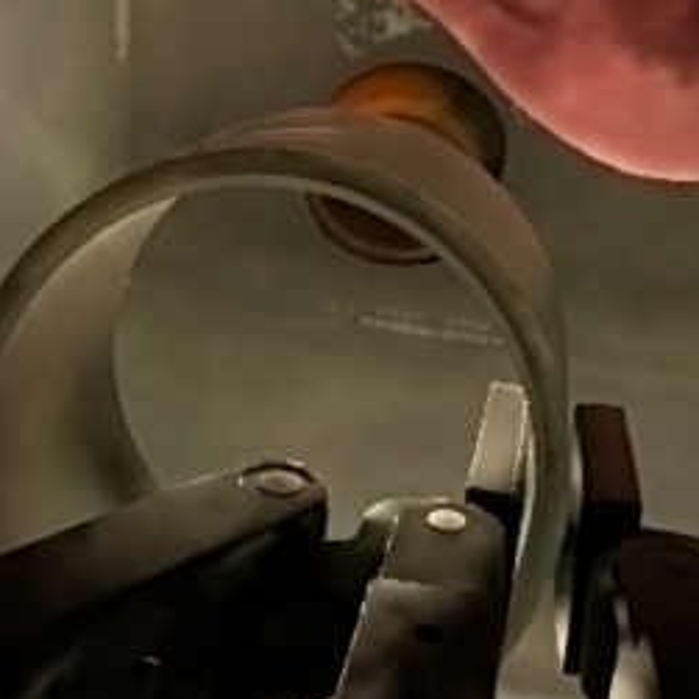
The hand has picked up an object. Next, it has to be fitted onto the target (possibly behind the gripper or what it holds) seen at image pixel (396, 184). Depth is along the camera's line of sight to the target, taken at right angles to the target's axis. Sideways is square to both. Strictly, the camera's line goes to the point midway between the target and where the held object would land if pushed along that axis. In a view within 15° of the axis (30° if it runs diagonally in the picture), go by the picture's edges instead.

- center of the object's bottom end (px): (325, 353)
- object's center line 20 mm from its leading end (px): (299, 397)
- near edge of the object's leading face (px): (423, 127)
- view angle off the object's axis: 22 deg
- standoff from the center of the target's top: 66.9 mm
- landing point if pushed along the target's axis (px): (395, 185)
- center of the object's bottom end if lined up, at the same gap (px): (327, 352)
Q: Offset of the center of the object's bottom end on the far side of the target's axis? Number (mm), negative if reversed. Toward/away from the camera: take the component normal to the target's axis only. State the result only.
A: 0.3
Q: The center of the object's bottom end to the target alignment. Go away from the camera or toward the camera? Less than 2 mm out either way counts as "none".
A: none
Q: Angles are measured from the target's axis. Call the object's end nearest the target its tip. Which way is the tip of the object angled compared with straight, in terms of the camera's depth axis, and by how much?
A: Away from the camera, 15°
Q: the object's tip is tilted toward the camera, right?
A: no
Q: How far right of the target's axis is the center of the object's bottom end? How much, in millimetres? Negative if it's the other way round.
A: -0.2
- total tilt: 15 deg
